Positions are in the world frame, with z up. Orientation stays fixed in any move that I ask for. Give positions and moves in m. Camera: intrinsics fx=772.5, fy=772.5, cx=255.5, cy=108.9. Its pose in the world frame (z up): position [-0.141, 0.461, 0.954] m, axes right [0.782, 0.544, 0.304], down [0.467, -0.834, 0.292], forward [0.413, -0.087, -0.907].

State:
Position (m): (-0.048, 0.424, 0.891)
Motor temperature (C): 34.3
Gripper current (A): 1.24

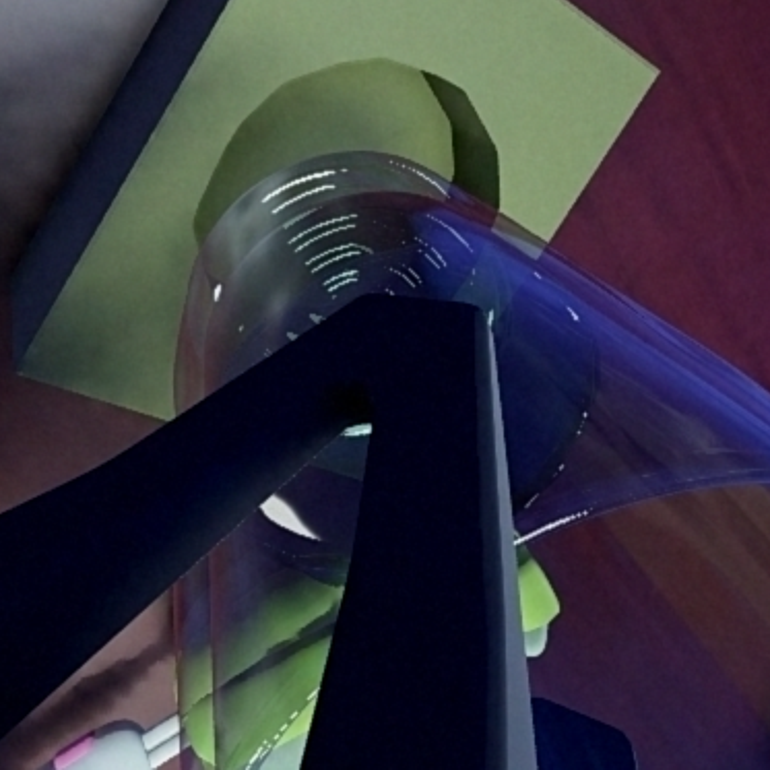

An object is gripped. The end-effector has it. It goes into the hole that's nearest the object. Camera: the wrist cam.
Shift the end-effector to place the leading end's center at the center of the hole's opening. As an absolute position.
(-0.049, 0.438, 0.884)

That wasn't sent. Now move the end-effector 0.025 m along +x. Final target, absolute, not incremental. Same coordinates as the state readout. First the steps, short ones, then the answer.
Now at (-0.048, 0.424, 0.891)
Move by (0.025, 0.000, 0.000)
x: -0.048 + 0.025 = -0.023
y: 0.424 + 0.000 = 0.424
z: 0.891 + 0.000 = 0.891
Answer: (-0.023, 0.424, 0.891)
